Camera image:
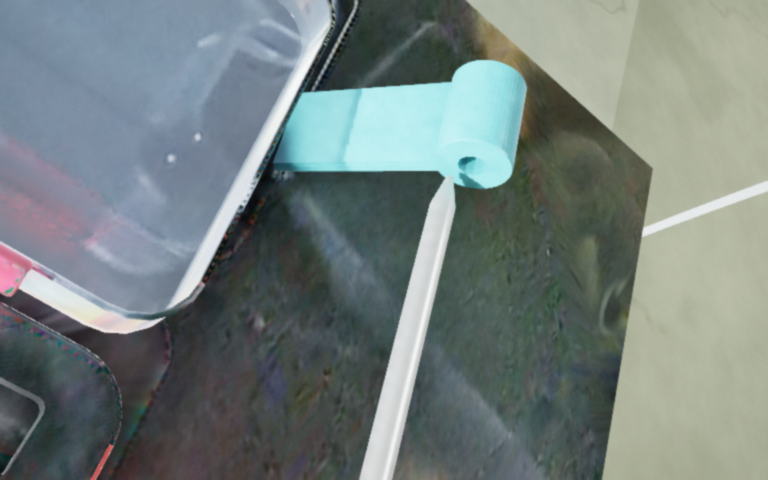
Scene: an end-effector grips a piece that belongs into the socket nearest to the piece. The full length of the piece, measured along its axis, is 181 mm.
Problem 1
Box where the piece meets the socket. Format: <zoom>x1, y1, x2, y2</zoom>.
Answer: <zoom>350, 80, 530, 260</zoom>
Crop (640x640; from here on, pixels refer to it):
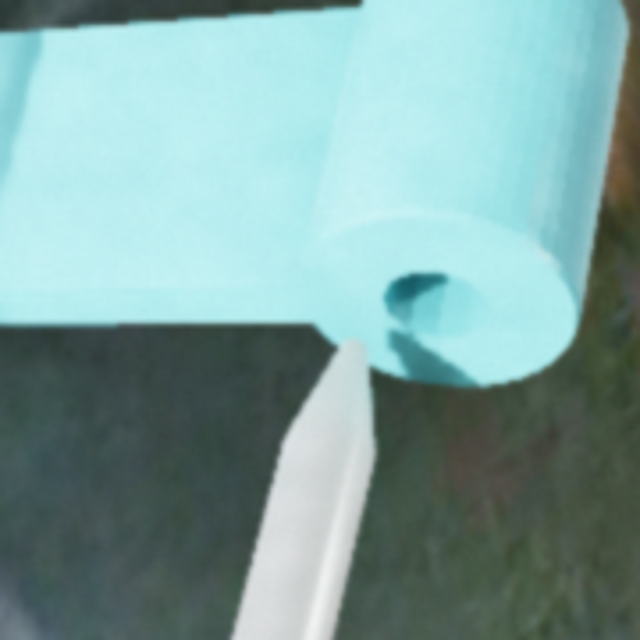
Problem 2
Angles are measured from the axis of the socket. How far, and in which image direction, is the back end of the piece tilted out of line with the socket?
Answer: 2° to the left
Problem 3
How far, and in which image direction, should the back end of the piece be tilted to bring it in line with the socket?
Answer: 2° to the right
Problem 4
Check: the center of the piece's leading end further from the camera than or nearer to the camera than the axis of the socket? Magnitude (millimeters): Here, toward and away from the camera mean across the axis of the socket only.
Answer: 1.5 mm further
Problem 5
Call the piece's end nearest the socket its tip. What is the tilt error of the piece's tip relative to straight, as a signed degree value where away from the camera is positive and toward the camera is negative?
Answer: +3°
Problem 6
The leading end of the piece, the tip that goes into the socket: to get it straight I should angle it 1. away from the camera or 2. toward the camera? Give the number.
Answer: 2
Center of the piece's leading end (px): [355, 346]
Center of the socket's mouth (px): [437, 305]
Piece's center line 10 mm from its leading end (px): [321, 474]
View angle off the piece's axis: 52°
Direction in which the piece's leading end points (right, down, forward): [0.24, -0.81, 0.53]
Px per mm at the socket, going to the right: 16.2
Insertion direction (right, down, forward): [0.22, -0.85, 0.48]
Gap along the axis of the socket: 3.2 mm
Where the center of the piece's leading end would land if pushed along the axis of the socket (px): [364, 304]
